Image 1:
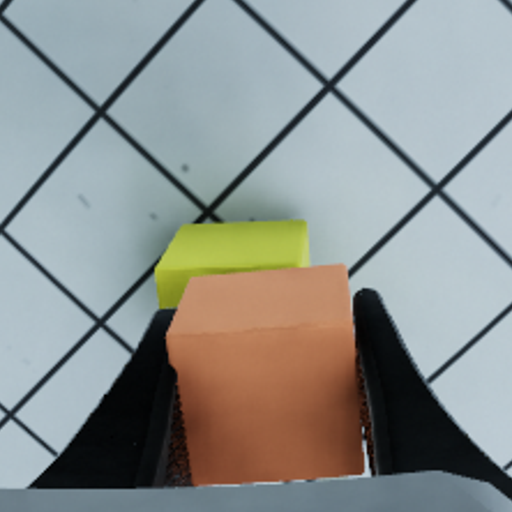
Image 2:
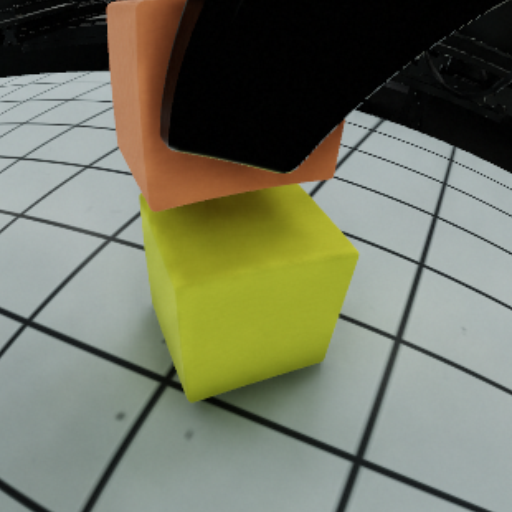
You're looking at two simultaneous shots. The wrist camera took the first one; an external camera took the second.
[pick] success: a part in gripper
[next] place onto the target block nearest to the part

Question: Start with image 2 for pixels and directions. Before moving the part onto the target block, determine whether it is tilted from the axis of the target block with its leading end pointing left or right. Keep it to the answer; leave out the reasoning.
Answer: Right
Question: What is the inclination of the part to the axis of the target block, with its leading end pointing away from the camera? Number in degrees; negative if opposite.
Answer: -2
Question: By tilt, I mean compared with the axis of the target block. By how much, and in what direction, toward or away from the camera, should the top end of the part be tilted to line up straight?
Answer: 2° toward the camera
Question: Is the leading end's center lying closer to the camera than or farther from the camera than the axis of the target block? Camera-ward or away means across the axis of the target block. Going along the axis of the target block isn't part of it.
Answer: Farther
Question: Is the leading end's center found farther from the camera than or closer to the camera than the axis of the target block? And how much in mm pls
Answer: Farther, 10 mm
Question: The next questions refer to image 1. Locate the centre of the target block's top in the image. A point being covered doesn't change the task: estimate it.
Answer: (232, 334)
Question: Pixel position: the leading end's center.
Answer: (275, 339)
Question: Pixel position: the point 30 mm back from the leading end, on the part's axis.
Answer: (268, 401)
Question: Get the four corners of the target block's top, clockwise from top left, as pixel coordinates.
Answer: (152, 267), (301, 263), (309, 397), (168, 399)
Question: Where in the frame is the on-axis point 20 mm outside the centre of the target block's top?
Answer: (220, 374)
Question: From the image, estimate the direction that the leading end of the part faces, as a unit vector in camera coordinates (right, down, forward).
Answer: [0.07, -0.17, 0.98]
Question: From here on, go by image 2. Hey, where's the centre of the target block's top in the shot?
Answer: (242, 214)
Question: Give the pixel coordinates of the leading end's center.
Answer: (216, 157)
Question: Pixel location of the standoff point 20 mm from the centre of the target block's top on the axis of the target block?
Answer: (252, 118)
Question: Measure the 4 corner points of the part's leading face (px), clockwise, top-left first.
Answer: (117, 148), (258, 123), (335, 181), (151, 216)
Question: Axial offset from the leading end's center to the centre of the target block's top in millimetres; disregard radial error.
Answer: 8 mm
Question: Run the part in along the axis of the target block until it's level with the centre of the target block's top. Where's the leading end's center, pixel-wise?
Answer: (214, 190)
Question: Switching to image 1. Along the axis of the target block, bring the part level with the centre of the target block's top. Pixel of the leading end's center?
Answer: (278, 325)
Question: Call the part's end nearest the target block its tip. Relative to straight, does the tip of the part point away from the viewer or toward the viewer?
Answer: away
